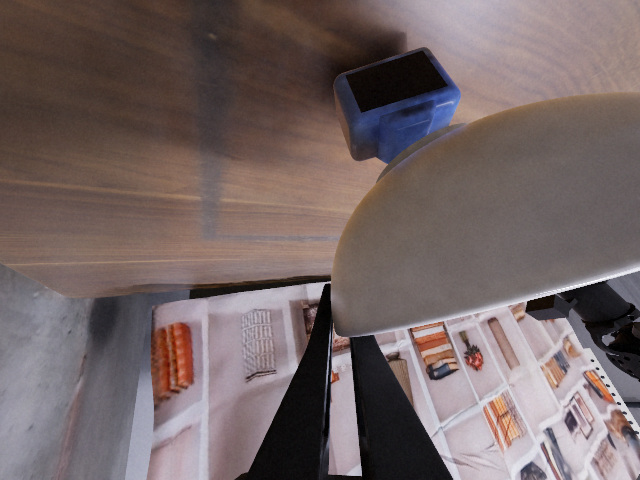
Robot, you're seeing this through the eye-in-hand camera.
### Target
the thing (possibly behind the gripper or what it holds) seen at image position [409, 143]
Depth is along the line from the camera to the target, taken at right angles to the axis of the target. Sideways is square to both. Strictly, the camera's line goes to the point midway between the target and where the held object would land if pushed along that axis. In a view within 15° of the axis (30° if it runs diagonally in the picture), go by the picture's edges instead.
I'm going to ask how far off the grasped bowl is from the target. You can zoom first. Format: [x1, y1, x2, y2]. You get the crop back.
[280, 0, 570, 290]
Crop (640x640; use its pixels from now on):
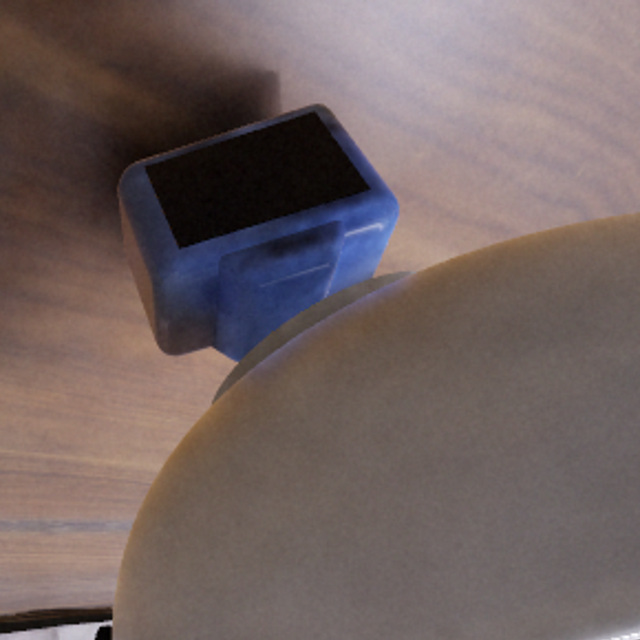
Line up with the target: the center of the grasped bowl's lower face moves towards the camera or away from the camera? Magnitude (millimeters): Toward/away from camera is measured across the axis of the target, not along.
Away, 5 mm
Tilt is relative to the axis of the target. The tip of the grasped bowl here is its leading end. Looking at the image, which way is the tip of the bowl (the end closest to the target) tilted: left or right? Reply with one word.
left
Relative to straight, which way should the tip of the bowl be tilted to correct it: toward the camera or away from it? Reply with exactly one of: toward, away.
away
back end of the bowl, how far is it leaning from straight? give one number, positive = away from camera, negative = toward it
+7°
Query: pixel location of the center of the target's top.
[285, 317]
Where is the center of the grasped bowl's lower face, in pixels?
[317, 370]
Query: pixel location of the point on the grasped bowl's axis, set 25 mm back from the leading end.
[368, 457]
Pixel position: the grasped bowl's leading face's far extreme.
[336, 405]
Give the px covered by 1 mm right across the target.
4.3
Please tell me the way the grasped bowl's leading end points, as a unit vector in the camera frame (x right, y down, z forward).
[-0.30, -0.89, 0.33]
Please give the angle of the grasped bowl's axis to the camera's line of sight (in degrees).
65°
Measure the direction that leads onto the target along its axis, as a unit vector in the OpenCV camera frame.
[-0.21, -0.89, 0.41]
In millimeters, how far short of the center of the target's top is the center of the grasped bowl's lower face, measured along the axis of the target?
23 mm
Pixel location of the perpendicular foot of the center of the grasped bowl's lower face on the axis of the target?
[319, 381]
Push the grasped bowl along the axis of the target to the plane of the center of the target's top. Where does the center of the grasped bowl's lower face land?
[282, 304]
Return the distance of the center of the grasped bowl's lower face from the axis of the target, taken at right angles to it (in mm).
5 mm
